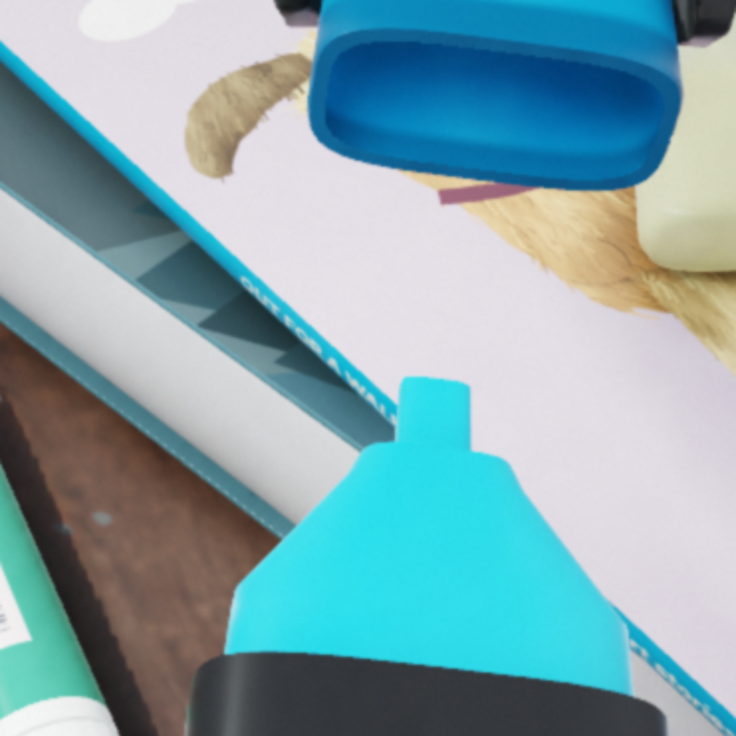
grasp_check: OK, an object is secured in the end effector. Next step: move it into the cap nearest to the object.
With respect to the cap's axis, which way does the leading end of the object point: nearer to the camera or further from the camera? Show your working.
Leading end at (434, 379)
20 mm back along its center line: (426, 644)
If it were straight, that would be at (424, 636)
The difference has a component of 7.5 px further from the camera
At about 9.37 px/mm, that's 7.5 / 9.37 = 0.8 mm
Its tail end leans asin(0.8 / 20) = 2° that way, so its leading end points nearer to the camera
So: Nearer

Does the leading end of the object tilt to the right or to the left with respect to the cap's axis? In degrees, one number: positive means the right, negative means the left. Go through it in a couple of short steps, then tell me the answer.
Leading end at (434, 379)
20 mm back along its center line: (426, 644)
If it were straight, that would be at (424, 636)
The difference has a component of 1.6 px to the right
At about 17.05 px/mm, that's 1.6 / 17.05 = 0.1 mm
Its tail end leans asin(0.1 / 20) = 0° that way
So: 0

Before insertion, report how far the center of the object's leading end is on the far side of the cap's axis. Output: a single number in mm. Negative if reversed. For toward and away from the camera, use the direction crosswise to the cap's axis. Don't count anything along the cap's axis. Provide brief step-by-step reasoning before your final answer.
Leading end at (434, 379), cap at (492, 112)
Gap along the axis ≈ 25.5 mm
Pushed straight in, it lands at (445, 116)
Its miss has a component of 4.8 px further from the camera
Scale that way ≈ 10.45 px/mm
Offset = 4.8 / 10.45 = 0.5 mm
So: 0.5
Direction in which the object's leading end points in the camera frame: [0.06, -0.80, 0.59]
